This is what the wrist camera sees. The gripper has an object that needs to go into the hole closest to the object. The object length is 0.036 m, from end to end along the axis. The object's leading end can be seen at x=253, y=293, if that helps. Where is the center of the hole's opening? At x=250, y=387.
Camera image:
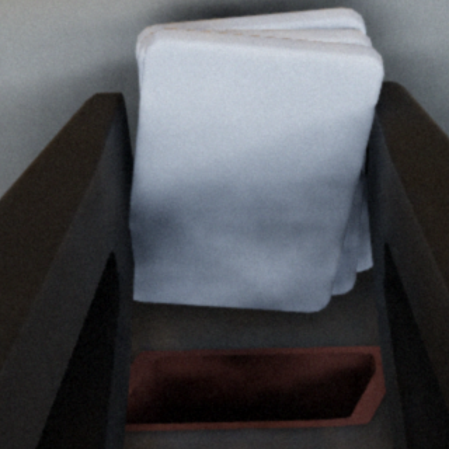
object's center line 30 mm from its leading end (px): x=256, y=68
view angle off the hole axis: 29°
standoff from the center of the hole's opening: 7.9 mm
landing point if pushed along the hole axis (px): x=253, y=336
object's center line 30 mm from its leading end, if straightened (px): x=254, y=93

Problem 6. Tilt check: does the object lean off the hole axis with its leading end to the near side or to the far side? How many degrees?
near side, 6°

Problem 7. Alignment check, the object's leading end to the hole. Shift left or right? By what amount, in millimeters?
left, 0.3 mm

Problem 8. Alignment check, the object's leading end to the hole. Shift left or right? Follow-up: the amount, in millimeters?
left, 0.3 mm

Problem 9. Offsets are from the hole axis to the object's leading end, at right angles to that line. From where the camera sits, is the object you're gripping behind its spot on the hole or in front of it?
Behind

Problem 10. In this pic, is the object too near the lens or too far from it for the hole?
Too far
